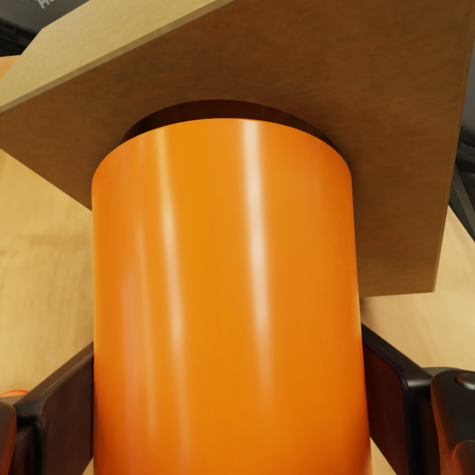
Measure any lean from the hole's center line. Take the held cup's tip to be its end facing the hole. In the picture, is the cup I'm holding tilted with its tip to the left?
Yes
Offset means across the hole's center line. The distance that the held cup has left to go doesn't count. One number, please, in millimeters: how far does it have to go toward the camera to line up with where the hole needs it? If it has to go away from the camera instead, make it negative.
-6.0 mm
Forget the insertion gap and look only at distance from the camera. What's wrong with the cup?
Too close to the camera.
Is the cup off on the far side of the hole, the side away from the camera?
No
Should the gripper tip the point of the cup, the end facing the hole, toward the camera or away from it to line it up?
Away from it
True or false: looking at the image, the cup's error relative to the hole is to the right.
False
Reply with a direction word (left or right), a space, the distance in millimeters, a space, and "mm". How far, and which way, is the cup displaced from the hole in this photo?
left 1.8 mm
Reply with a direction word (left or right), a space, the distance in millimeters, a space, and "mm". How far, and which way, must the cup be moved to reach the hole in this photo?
right 1.8 mm
